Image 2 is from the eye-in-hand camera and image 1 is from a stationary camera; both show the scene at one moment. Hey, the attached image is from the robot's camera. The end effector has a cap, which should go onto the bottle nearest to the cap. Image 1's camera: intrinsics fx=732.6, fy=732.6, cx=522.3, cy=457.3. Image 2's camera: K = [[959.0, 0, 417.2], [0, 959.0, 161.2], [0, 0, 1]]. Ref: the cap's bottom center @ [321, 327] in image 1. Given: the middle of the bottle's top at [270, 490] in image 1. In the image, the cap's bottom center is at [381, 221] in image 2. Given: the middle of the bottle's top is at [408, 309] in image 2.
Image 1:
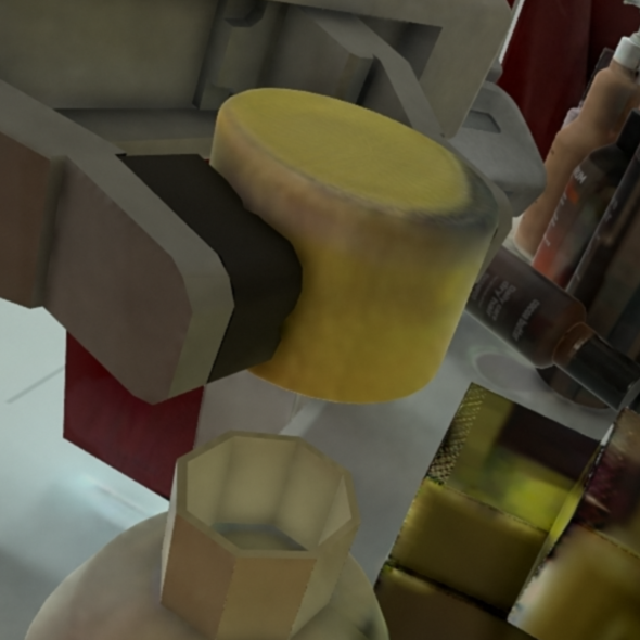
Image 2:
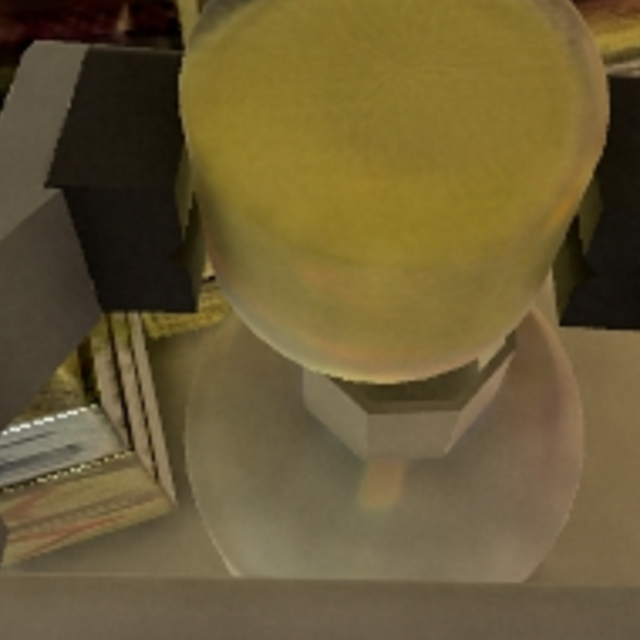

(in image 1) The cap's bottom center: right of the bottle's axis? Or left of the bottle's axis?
Right
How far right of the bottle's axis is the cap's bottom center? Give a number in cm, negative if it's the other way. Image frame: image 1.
+0.06
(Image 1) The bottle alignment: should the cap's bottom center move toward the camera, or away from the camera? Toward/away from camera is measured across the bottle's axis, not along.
Toward
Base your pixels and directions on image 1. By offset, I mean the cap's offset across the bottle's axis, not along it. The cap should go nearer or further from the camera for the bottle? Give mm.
Nearer, 5.2 mm.
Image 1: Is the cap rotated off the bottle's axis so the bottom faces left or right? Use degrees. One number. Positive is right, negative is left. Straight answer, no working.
0
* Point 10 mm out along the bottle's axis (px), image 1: [284, 442]
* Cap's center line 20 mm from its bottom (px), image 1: [360, 192]
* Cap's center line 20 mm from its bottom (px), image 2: [394, 103]
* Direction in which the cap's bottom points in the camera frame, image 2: [-0.08, 0.53, 0.84]
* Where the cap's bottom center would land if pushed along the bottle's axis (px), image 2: [370, 326]
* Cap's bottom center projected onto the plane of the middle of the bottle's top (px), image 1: [281, 469]
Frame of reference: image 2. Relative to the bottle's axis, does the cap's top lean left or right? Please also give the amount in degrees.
0°
